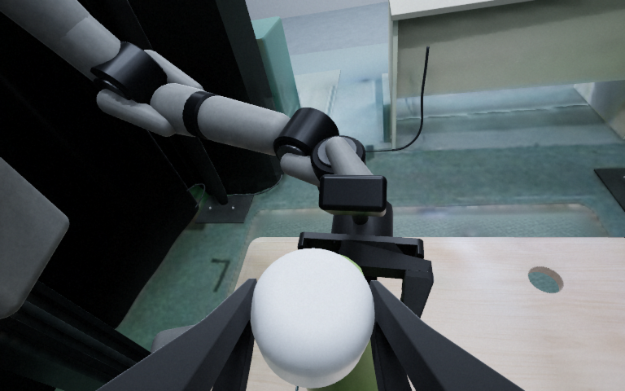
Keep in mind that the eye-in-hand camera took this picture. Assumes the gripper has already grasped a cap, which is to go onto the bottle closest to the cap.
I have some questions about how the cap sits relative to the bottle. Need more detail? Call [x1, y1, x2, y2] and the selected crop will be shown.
[190, 190, 390, 390]
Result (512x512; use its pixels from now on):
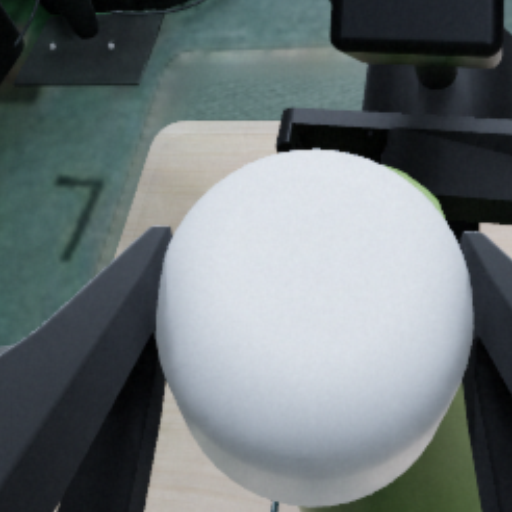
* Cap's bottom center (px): [312, 344]
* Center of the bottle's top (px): [348, 247]
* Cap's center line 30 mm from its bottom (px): [318, 267]
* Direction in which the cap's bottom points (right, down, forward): [-0.02, 0.64, 0.77]
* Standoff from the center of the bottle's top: 9 mm
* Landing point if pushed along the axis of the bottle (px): [321, 365]
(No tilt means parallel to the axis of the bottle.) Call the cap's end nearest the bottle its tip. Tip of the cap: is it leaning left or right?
Left.
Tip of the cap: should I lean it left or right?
Right.
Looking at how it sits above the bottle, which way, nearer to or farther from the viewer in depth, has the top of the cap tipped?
Toward the viewer
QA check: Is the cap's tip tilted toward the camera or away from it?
The tip is tilted 8° away from the camera.
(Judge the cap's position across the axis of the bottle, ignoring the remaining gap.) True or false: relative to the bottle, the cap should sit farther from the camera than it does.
True
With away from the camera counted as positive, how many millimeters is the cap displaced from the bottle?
-18 mm
